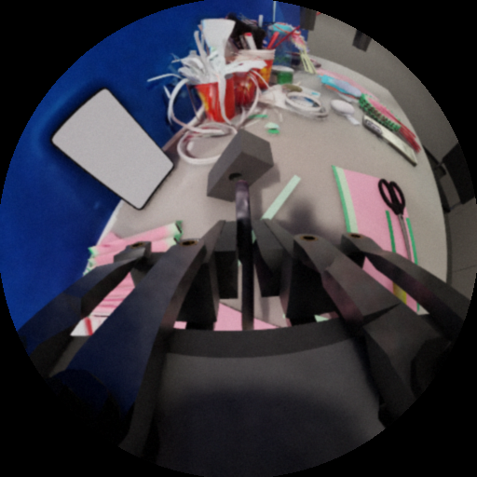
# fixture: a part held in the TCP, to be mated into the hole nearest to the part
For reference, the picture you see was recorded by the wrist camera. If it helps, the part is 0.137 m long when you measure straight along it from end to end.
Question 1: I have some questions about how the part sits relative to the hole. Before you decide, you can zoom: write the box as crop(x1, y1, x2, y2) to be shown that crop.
crop(190, 160, 290, 260)
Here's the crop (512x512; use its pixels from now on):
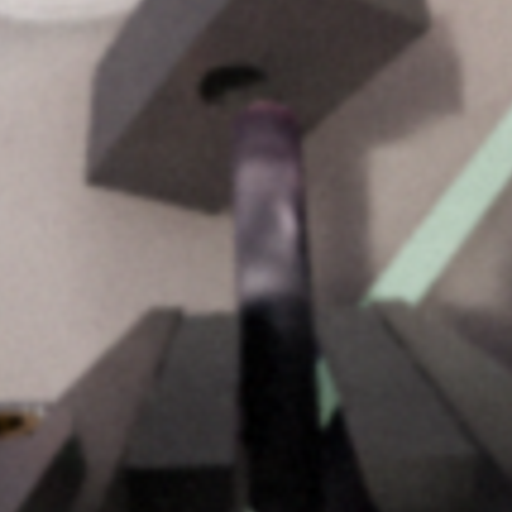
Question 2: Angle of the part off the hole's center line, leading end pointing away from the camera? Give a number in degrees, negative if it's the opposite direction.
1
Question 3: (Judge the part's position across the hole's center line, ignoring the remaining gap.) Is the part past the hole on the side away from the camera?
No
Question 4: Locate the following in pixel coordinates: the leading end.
(265, 116)
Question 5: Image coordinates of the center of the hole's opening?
(235, 88)
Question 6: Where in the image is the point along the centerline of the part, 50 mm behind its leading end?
(277, 415)
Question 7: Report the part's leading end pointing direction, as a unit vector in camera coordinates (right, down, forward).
[-0.03, -0.95, 0.31]
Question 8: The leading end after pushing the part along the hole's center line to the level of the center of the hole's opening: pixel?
(264, 77)
